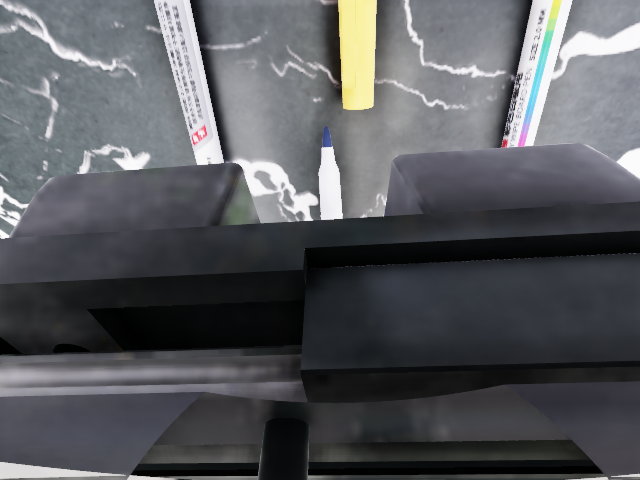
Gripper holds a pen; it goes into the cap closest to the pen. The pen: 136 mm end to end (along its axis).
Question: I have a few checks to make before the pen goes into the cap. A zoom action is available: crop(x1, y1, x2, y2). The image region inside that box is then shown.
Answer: crop(250, 70, 410, 230)
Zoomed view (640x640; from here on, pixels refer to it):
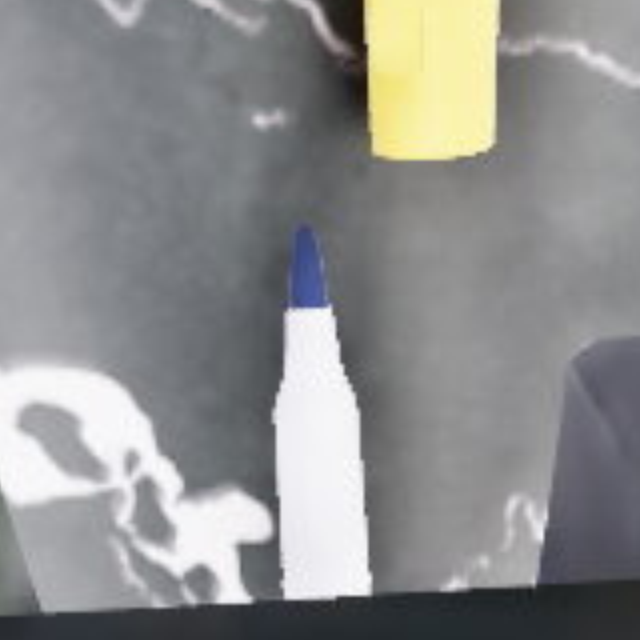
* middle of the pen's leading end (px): [304, 224]
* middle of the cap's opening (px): [432, 147]
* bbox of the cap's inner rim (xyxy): [380, 138, 484, 157]
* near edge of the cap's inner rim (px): [434, 157]
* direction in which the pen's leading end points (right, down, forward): [-0.07, -0.95, -0.31]
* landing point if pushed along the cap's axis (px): [300, 158]
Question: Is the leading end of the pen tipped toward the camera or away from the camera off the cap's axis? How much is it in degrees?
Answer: away, 13°
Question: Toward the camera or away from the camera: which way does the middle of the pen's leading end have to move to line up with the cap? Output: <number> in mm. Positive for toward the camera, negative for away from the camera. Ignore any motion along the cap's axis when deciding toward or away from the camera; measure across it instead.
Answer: -1
